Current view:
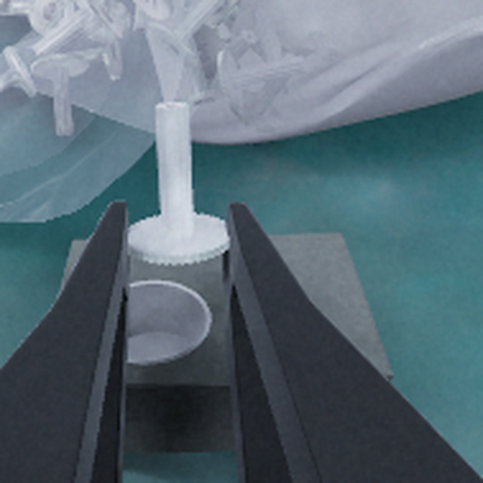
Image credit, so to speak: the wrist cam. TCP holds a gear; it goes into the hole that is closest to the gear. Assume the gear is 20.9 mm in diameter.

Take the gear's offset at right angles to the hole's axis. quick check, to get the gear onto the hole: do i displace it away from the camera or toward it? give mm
away from the camera, 6 mm
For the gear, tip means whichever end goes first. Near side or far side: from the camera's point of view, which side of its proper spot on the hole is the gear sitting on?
Near side
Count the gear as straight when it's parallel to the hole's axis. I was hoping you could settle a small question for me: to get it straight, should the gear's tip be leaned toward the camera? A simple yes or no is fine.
No
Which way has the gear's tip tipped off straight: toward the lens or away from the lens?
Toward the lens, by 11.3°.
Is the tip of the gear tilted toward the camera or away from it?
toward
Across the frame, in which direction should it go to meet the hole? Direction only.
left
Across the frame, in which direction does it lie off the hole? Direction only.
right
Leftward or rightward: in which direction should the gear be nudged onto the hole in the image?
Leftward
